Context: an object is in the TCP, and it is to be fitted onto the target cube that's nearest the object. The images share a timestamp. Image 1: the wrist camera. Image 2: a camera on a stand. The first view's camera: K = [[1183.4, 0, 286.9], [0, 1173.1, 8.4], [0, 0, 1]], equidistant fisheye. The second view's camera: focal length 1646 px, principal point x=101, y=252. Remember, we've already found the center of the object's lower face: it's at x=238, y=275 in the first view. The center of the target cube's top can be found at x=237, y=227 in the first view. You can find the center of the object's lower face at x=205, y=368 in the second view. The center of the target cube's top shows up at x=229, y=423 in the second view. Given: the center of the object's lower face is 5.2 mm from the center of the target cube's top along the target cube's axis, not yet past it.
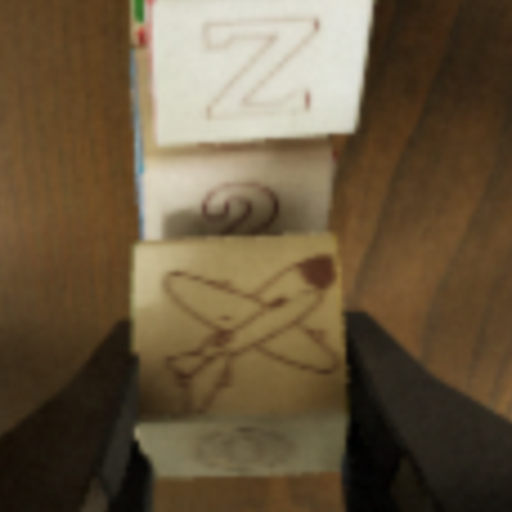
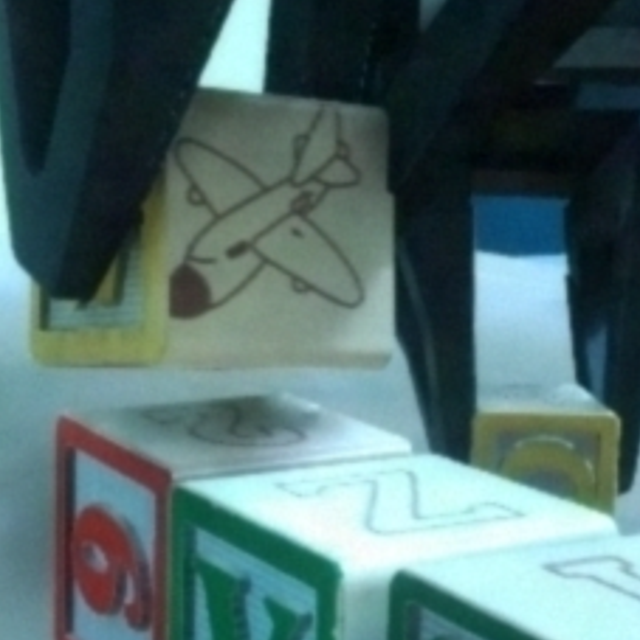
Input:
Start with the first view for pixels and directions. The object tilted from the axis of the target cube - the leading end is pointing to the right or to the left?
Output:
Right
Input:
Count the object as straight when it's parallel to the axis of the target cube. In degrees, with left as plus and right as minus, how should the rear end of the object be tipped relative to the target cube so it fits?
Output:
-6.4°
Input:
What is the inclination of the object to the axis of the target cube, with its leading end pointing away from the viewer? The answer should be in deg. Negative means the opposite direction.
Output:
-9.7
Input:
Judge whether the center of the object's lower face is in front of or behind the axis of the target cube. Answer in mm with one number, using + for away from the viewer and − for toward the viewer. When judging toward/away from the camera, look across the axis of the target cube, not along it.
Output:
6.1
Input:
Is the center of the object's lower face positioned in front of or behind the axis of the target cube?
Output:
Behind
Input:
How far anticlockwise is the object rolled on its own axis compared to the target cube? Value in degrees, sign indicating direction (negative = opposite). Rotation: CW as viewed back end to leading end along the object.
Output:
5.2
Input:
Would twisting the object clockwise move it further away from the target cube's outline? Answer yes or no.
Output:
No
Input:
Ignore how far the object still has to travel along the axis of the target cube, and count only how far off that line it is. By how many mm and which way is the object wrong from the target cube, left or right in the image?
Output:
0.9 mm left
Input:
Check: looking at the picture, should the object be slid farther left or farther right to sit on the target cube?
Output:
Farther right
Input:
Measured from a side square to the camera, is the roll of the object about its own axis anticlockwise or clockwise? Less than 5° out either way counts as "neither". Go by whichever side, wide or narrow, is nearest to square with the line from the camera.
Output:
neither
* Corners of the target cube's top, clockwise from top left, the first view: x=140, y=172, x=339, y=160, x=322, y=274, x=144, y=286
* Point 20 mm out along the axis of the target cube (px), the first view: x=253, y=329
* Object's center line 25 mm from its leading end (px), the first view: x=242, y=420
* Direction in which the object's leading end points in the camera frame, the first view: [-0.04, -0.77, 0.64]
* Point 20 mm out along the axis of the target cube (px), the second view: x=232, y=245
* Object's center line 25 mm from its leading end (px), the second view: x=207, y=152
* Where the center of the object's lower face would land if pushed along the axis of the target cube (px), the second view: x=204, y=412
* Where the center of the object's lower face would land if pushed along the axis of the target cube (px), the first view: x=235, y=251
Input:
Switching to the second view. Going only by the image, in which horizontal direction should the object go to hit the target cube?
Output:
Rightward
